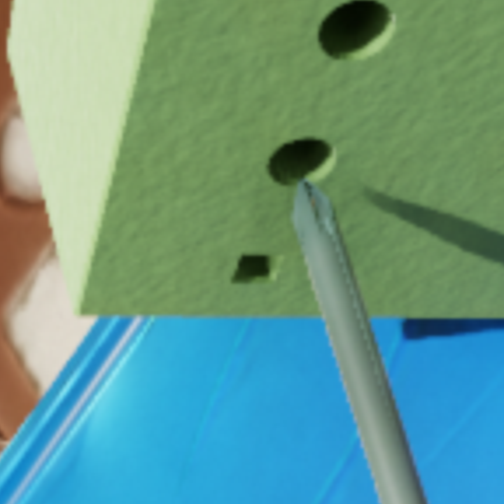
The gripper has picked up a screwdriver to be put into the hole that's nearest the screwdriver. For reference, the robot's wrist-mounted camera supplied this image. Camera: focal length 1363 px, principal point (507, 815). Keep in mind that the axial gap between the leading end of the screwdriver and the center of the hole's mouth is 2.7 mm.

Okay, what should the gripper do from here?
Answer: It's lined up and straight, so slide it straight in.
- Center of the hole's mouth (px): (301, 162)
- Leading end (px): (303, 181)
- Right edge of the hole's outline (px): (335, 153)
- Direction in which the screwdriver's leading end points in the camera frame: [-0.30, -0.94, 0.18]
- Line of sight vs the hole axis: 53.6 degrees
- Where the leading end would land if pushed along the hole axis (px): (298, 164)
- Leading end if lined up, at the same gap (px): (306, 179)
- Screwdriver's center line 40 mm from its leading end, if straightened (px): (376, 434)
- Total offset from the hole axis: 0.6 mm
